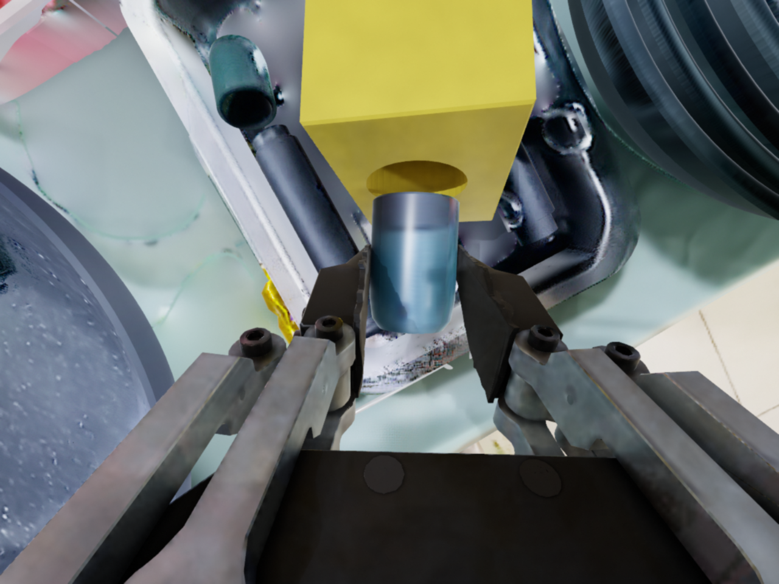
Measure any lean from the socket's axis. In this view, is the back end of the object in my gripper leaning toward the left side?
Yes
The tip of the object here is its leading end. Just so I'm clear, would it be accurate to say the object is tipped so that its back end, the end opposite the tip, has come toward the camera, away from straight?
No
